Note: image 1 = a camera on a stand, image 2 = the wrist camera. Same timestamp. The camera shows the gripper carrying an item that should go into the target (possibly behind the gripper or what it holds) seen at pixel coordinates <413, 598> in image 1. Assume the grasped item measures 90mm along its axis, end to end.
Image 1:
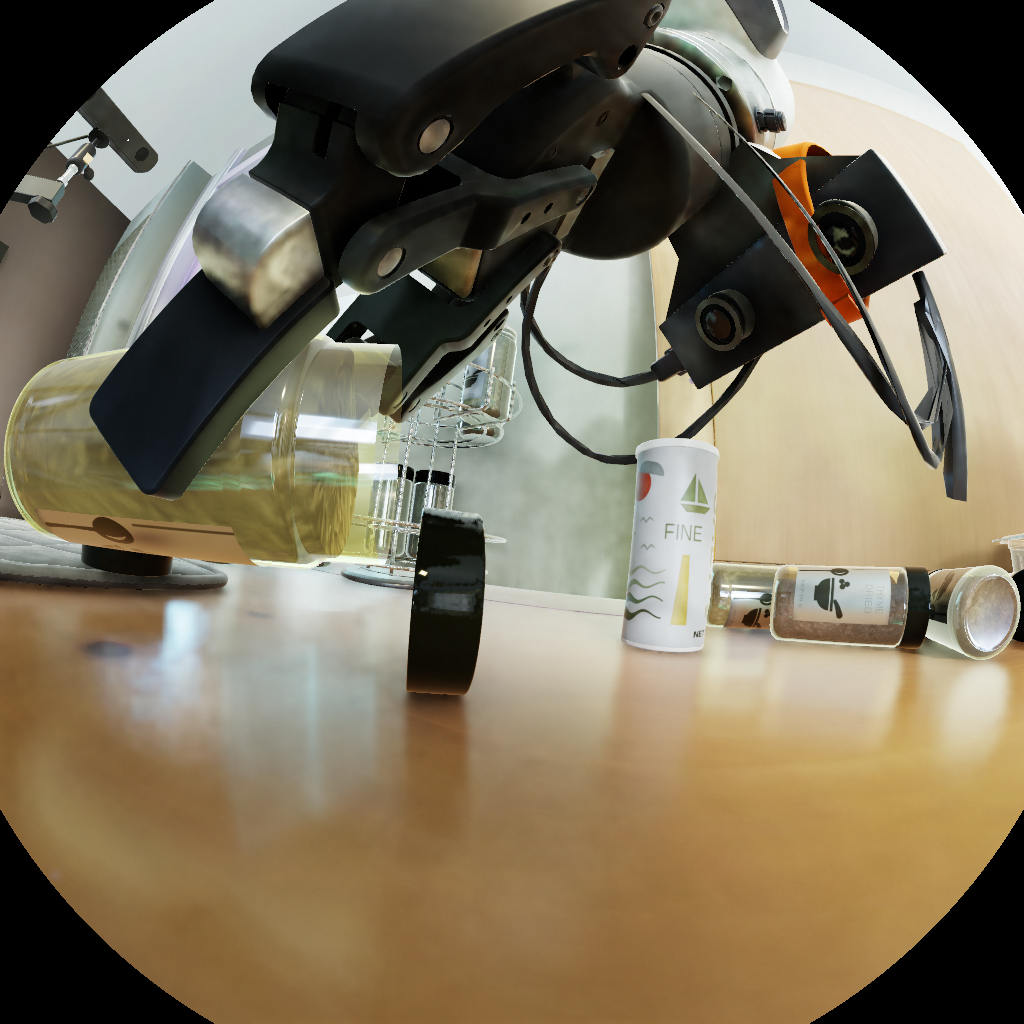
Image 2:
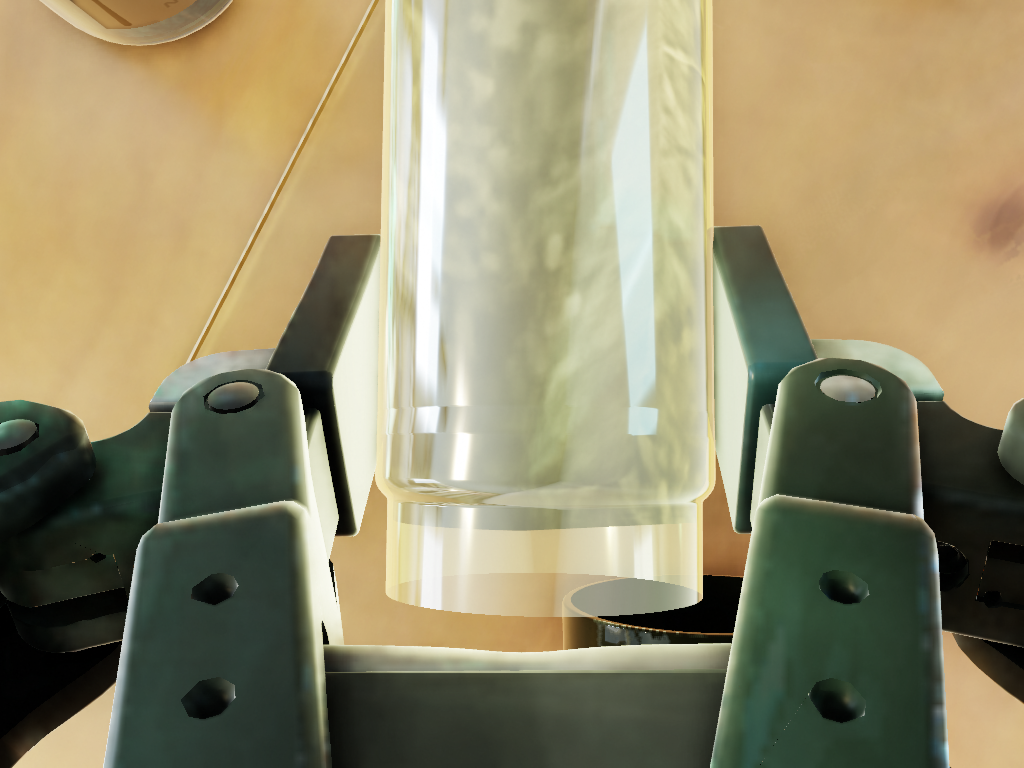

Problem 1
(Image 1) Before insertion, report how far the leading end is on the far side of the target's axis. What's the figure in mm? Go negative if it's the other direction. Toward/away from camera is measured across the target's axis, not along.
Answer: -23.6
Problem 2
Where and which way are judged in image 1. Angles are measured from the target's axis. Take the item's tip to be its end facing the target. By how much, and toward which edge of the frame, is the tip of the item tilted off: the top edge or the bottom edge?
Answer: 4° toward the top edge
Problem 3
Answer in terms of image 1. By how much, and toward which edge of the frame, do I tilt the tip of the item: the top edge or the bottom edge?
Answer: 4° toward the bottom edge
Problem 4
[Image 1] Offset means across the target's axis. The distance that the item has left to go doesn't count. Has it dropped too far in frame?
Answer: No
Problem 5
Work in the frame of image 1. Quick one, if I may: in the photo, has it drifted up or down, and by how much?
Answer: Up, 28.7 mm
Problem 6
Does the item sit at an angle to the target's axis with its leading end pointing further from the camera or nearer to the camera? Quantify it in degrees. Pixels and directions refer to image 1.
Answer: nearer, 1°
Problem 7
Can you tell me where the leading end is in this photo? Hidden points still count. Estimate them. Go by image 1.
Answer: (390, 455)
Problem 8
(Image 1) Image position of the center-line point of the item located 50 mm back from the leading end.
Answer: (164, 448)
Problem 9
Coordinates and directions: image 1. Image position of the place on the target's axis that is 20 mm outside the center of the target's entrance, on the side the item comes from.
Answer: (331, 588)
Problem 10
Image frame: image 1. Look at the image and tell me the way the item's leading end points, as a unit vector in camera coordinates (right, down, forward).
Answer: [0.98, 0.05, 0.20]
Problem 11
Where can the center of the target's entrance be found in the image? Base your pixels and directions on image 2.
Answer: (704, 600)
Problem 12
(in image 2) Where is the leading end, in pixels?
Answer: (543, 591)
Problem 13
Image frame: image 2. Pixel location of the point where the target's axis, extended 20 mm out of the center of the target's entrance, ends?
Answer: (703, 470)
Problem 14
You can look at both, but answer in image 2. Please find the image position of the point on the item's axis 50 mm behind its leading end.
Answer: (546, 204)
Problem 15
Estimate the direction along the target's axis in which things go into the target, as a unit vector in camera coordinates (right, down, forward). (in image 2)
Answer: [0.01, 1.00, -0.01]
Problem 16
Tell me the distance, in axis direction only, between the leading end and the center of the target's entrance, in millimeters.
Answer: 7.0 mm
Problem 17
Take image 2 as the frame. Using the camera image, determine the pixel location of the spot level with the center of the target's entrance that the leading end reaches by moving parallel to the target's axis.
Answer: (543, 646)
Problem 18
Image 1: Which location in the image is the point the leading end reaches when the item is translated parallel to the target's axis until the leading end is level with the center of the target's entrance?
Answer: (427, 460)
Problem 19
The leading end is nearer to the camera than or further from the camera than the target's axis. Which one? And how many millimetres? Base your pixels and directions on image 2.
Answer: nearer, 29.7 mm
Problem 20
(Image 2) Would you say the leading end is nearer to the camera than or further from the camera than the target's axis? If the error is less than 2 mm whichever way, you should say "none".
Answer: nearer
